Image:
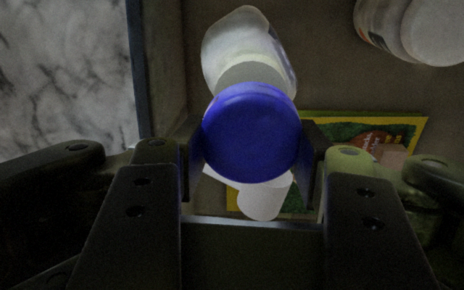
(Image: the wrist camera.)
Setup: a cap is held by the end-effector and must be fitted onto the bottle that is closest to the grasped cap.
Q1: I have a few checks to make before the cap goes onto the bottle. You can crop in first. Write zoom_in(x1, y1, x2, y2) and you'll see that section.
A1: zoom_in(170, 60, 340, 230)
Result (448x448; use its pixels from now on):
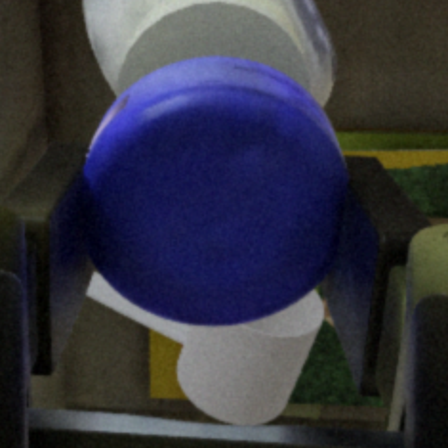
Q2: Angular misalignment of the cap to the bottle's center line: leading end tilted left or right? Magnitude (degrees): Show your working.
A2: Leading end at (213, 173)
10 mm back along its center line: (213, 202)
If it were straight, that would be at (213, 202)
The difference has a component of 0.1 px right
At about 6.66 px/mm, that's 0.1 / 6.66 = 0.0 mm
Its rear end leans asin(0.0 / 10) = 0° that way
Final answer: 0 degrees
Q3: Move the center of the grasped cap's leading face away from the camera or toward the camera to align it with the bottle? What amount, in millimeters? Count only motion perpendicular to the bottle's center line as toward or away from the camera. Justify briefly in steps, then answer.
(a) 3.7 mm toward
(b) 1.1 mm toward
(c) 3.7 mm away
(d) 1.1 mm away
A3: Leading end at (213, 173), bottle at (213, 99)
Gap along the axis ≈ 24.0 mm
Pushed straight on, it lands at (212, 118)
Its miss has a component of 18.6 px away from the camera
Scale that way ≈ 5.05 px/mm
Offset = 18.6 / 5.05 = 3.7 mm
Final answer: a
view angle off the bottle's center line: 20 degrees
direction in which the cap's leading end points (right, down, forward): [0.05, -0.50, 0.87]
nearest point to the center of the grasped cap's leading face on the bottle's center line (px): (213, 152)
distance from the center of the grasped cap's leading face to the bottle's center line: 3.7 mm
